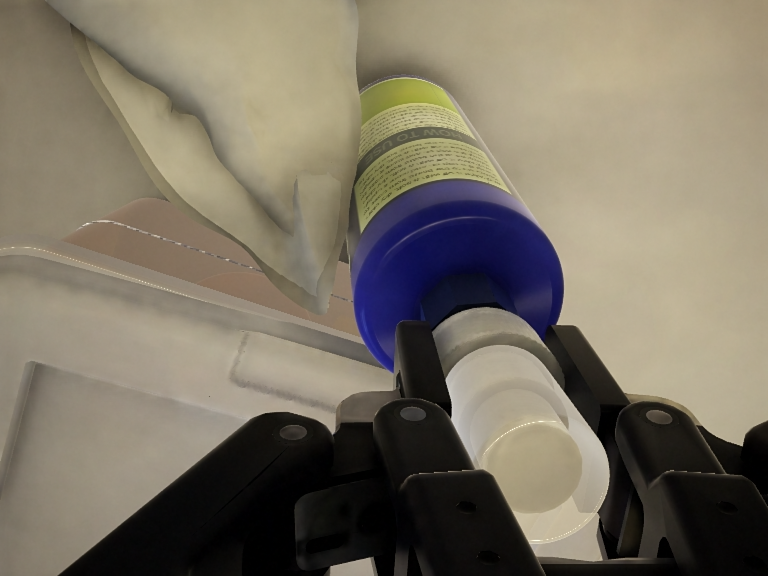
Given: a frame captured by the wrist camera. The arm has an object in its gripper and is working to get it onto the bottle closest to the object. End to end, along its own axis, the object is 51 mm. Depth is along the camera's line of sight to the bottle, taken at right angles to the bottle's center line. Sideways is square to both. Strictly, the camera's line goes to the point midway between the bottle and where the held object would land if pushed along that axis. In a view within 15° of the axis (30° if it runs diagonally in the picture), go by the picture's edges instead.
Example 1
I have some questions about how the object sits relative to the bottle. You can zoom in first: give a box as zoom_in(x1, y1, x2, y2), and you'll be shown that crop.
zoom_in(290, 146, 720, 576)
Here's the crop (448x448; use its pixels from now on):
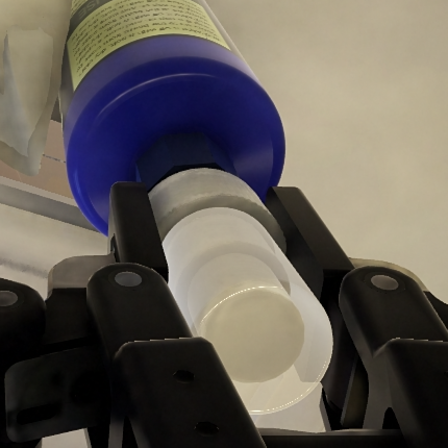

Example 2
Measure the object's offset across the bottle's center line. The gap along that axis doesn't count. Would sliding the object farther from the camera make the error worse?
Yes

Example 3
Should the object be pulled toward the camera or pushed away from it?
pulled

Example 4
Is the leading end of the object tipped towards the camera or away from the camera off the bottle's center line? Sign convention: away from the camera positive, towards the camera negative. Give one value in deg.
13

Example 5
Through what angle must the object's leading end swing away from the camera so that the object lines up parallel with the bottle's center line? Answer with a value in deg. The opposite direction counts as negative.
-13
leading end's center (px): [200, 233]
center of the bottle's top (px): [194, 207]
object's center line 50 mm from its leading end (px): [259, 347]
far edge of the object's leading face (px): [222, 291]
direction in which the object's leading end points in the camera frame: [-0.06, -0.24, 0.97]
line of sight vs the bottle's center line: 33 degrees
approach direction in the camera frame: [-0.09, -0.45, 0.89]
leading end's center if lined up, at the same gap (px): [198, 220]
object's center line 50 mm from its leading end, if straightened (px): [265, 411]
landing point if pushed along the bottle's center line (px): [195, 220]
